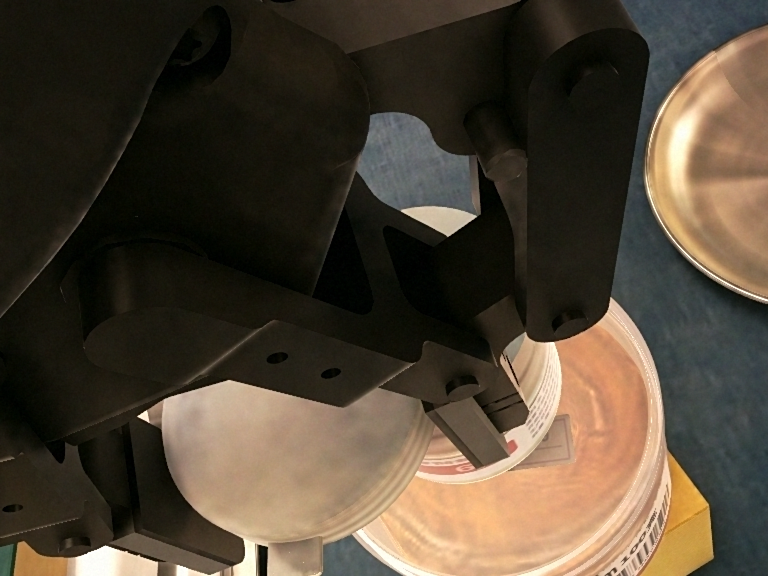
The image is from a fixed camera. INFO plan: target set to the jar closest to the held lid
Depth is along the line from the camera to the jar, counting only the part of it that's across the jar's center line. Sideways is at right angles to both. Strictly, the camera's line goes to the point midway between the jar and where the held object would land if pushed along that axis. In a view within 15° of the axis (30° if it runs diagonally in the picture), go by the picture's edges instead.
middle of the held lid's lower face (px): (307, 411)
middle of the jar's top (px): (410, 309)
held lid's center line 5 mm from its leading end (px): (296, 402)
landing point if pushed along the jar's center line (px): (316, 418)

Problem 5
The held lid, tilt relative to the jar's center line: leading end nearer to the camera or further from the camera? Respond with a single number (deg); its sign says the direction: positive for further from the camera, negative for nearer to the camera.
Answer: -1

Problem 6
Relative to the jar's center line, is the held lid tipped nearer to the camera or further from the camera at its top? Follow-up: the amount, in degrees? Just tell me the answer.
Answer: further, 1 degree

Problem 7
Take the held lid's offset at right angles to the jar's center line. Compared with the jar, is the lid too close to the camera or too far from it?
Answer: Too close

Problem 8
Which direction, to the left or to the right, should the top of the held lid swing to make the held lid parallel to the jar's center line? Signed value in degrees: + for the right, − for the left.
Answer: +1
